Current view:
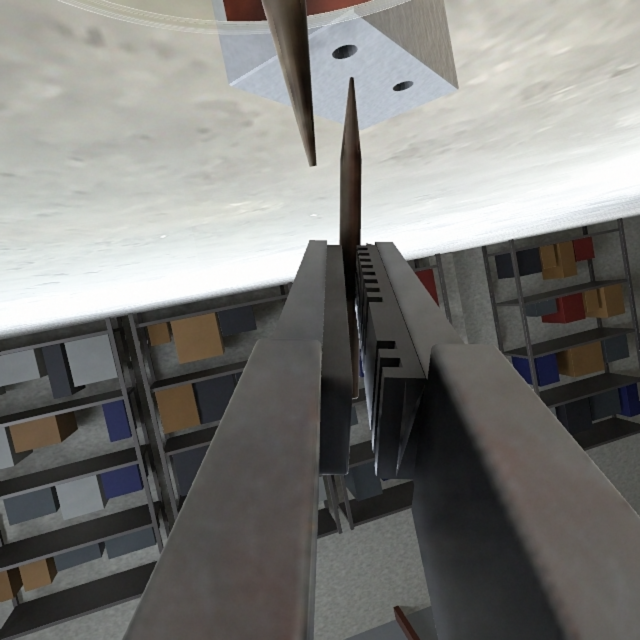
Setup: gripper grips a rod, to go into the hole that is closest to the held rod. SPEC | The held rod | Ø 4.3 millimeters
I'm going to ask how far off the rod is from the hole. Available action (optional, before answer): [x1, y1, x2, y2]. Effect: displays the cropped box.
[230, 0, 520, 290]
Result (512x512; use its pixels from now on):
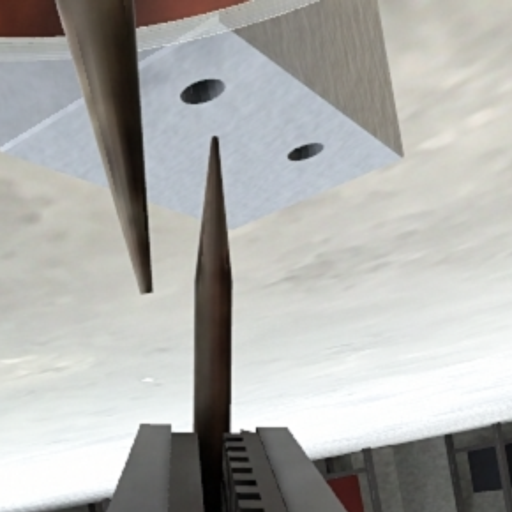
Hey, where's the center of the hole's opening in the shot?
[202, 91]
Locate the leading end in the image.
[214, 137]
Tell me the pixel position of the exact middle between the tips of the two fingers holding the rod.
[211, 479]
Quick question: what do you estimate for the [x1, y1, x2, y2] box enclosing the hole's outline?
[180, 78, 225, 104]
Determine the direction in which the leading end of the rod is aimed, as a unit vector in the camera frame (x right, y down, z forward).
[0.01, -1.00, -0.07]
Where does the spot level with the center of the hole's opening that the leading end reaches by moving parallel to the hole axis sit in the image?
[203, 76]
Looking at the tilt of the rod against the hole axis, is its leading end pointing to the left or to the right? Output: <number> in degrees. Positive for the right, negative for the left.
+11
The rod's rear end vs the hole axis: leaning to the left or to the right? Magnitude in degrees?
Left, 11°
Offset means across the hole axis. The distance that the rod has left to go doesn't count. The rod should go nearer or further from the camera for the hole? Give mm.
Further, 3.4 mm.
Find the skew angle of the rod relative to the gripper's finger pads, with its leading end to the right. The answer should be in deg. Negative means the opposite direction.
-1
